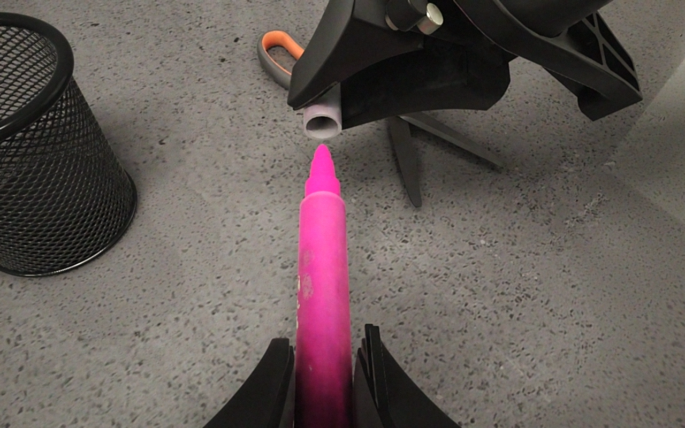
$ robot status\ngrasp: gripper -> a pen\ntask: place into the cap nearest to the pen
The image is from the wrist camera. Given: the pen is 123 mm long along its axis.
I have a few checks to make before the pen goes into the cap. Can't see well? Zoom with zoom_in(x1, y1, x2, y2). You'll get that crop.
zoom_in(240, 50, 400, 210)
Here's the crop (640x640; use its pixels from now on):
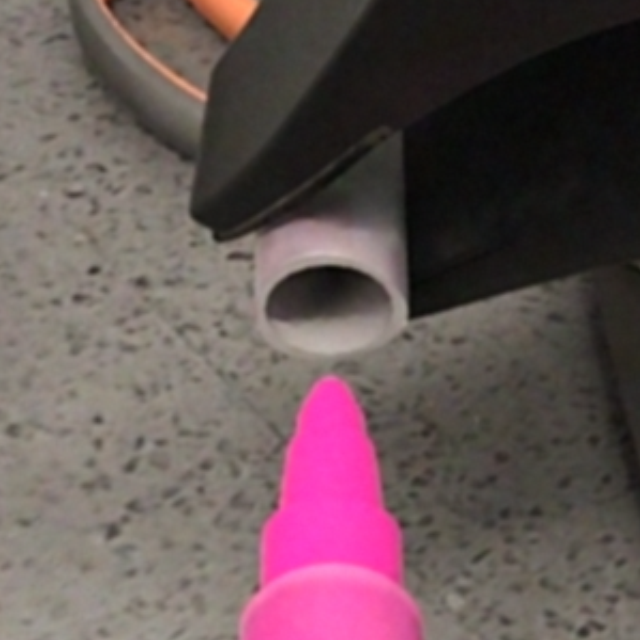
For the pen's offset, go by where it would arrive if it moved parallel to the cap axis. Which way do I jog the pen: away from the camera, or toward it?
away
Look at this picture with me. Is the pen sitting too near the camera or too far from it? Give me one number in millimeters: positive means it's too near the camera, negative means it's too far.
+8 mm
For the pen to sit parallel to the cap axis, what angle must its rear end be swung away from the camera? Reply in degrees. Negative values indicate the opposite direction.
-0.3
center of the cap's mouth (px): [329, 310]
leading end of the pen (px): [330, 381]
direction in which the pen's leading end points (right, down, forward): [-0.03, -0.85, 0.53]
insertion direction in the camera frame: [-0.03, -0.84, 0.53]
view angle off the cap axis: 47.1°
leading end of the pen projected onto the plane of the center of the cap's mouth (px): [328, 250]
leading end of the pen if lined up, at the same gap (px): [331, 439]
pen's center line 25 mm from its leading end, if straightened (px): [334, 615]
